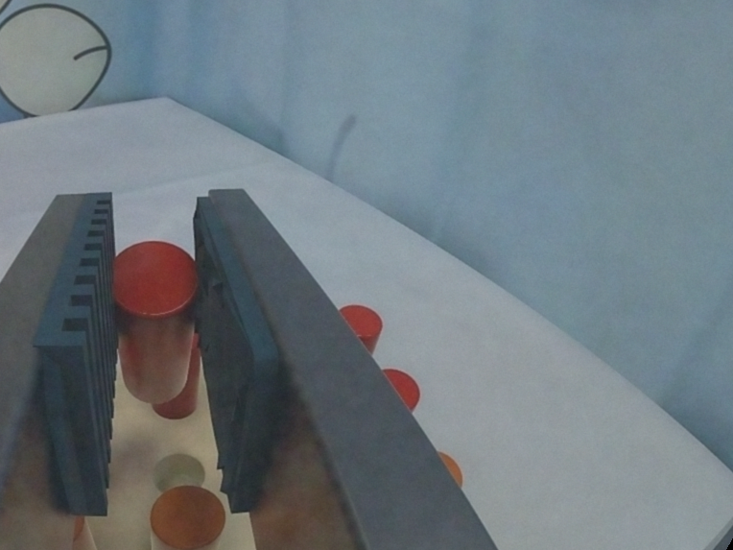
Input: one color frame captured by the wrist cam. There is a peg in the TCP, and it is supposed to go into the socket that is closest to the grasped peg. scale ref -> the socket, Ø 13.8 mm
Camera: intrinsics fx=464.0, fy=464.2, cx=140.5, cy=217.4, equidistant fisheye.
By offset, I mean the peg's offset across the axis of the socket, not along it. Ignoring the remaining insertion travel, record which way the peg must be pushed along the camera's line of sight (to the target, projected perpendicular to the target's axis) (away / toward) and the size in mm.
Toward, 6.4 mm
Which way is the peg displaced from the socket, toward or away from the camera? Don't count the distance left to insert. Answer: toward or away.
away
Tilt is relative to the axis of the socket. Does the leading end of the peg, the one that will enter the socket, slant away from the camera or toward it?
away
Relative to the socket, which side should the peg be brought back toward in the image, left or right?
Right
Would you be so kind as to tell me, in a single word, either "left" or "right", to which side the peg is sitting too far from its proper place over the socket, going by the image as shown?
left
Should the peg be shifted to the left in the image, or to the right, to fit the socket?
It should be shifted to the right.
